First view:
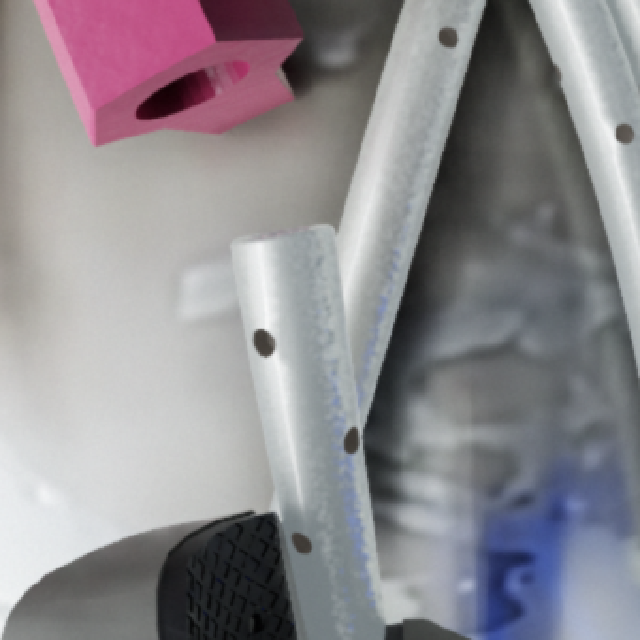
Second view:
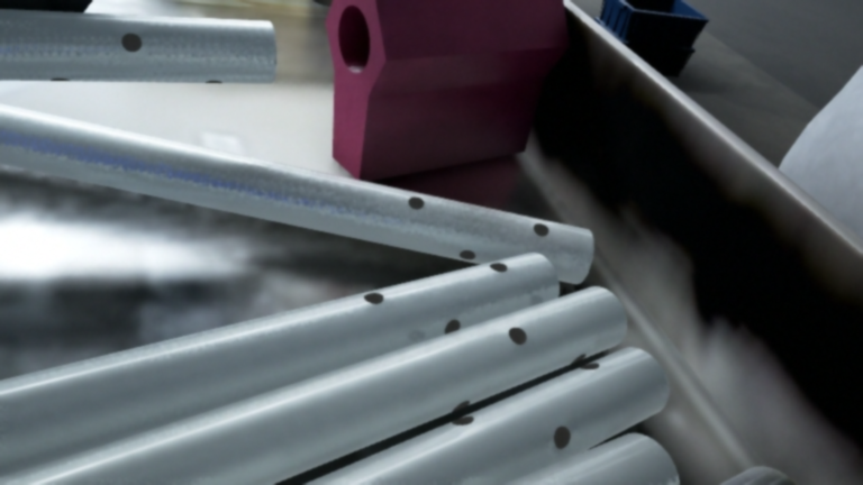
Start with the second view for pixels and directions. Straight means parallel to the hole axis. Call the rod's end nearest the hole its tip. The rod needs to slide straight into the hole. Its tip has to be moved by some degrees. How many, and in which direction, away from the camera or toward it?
15 degrees, away from the camera.

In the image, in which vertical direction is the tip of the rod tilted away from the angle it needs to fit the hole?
Down

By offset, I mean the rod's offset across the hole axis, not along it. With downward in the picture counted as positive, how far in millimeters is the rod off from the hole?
+2 mm

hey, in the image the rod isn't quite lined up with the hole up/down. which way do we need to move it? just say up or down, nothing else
up

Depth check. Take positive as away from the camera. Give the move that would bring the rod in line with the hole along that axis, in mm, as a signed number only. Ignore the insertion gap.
+2

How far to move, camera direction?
2 mm away from the camera.

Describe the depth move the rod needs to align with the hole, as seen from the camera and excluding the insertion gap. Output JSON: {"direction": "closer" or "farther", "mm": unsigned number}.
{"direction": "farther", "mm": 2}
